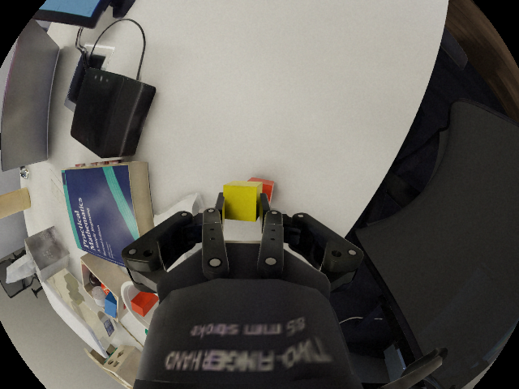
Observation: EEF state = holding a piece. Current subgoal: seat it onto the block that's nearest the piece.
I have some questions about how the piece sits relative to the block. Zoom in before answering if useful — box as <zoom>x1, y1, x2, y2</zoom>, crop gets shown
<zoom>190, 130, 290, 230</zoom>
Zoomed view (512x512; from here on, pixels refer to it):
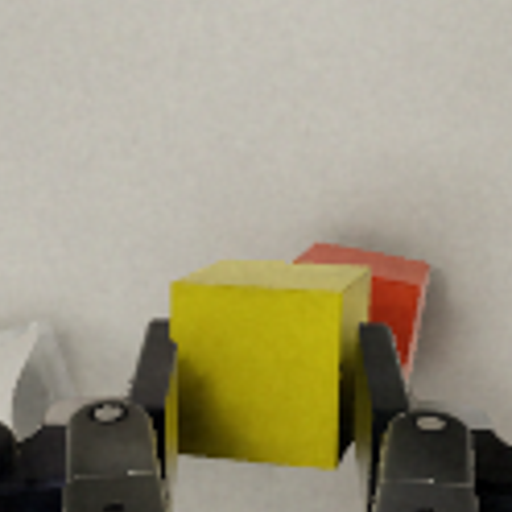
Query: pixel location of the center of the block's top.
(343, 337)
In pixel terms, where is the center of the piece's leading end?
(293, 339)
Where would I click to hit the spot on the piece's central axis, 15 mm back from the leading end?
(274, 357)
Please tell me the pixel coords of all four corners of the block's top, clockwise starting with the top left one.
(288, 260), (420, 286), (397, 413), (269, 385)
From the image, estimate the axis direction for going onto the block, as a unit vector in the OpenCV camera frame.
[0.16, -0.23, 0.96]
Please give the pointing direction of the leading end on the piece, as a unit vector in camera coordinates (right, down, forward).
[0.17, -0.20, 0.97]
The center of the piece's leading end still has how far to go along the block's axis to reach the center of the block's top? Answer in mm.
Hard to tell from this far: roughly 15 to 38 mm. A closer look would help.
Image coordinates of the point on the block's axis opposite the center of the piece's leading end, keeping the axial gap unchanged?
(316, 374)
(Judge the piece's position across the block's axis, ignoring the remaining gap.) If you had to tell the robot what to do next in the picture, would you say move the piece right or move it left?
I'd say move it right.
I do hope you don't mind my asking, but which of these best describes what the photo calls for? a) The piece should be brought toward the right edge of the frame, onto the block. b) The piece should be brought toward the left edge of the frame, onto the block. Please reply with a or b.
a
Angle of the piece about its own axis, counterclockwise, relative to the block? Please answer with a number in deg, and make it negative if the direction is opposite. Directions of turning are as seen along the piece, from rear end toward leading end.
7.9
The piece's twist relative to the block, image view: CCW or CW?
CCW
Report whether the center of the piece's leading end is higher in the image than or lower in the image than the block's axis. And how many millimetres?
7 mm higher
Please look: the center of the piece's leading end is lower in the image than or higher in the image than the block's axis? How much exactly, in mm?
7 mm higher
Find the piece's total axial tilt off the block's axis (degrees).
2.0
